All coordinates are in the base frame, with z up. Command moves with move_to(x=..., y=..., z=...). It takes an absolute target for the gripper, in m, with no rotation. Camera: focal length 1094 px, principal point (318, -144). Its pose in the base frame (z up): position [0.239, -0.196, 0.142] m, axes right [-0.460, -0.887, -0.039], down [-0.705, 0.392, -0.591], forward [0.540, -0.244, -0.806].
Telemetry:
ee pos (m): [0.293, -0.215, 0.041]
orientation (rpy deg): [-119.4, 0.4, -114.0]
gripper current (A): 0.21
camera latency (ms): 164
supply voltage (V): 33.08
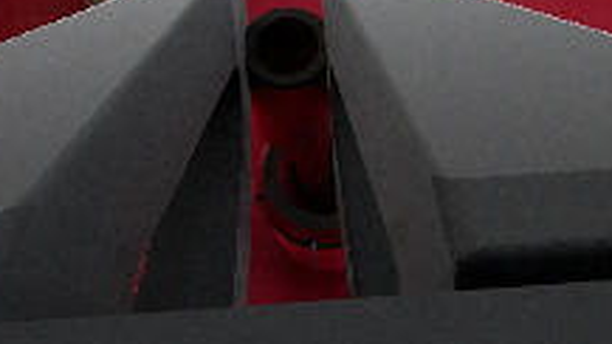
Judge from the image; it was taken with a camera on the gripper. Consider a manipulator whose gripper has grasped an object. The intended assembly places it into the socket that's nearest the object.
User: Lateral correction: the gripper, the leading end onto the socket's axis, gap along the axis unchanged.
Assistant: move_to(x=0.288, y=-0.216, z=0.041)
